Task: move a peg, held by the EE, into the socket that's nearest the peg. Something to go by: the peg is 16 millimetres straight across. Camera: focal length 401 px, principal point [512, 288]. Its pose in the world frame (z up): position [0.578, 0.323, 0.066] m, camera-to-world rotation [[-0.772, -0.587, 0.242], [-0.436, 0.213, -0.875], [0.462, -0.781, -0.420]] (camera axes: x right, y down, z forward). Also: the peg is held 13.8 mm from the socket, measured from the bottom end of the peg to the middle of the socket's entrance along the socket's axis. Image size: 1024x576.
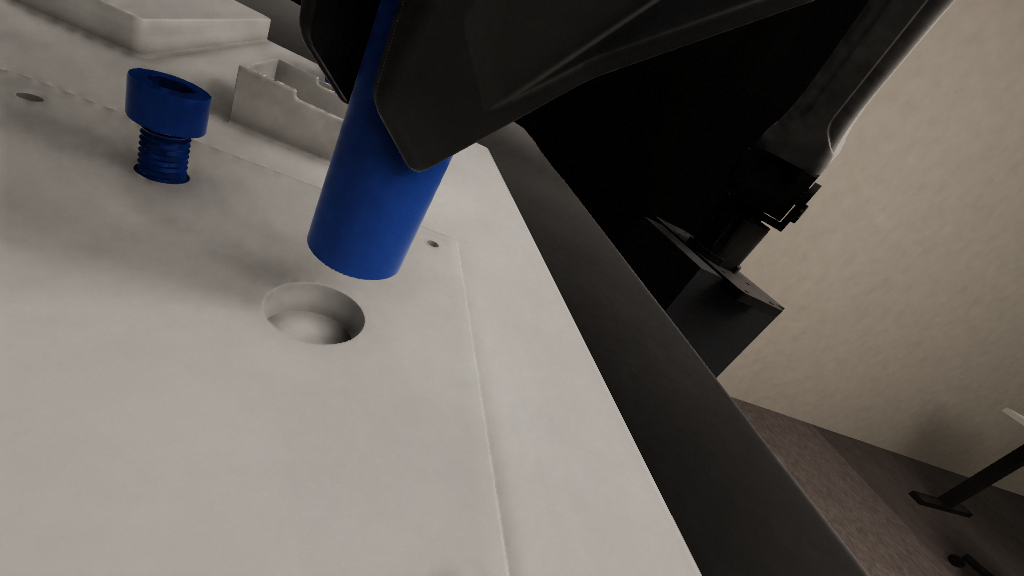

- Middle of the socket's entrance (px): [317, 310]
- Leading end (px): [355, 252]
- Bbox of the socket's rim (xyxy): [263, 282, 364, 343]
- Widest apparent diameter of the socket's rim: 103 px
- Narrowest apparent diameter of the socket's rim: 59 px
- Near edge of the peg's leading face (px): [347, 278]
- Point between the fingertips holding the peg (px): [359, 103]
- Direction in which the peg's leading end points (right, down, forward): [-0.49, 0.74, 0.46]
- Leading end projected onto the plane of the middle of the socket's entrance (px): [334, 311]
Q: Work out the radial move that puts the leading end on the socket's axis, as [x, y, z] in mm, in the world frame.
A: [1.4, 2.7, 0.0]
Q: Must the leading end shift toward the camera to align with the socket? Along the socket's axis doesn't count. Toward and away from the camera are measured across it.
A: Yes
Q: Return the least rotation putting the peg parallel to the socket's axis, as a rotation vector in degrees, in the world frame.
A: [2, 3, 0]
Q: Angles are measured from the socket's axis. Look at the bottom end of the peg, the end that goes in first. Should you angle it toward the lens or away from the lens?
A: toward
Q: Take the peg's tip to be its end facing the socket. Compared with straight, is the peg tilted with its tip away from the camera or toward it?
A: It's tilted with its tip away from the camera.
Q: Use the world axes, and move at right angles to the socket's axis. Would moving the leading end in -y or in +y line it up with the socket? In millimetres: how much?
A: +y, 3 mm
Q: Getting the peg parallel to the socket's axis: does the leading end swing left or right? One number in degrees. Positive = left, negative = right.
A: -1
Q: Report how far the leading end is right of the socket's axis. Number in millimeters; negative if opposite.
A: 3
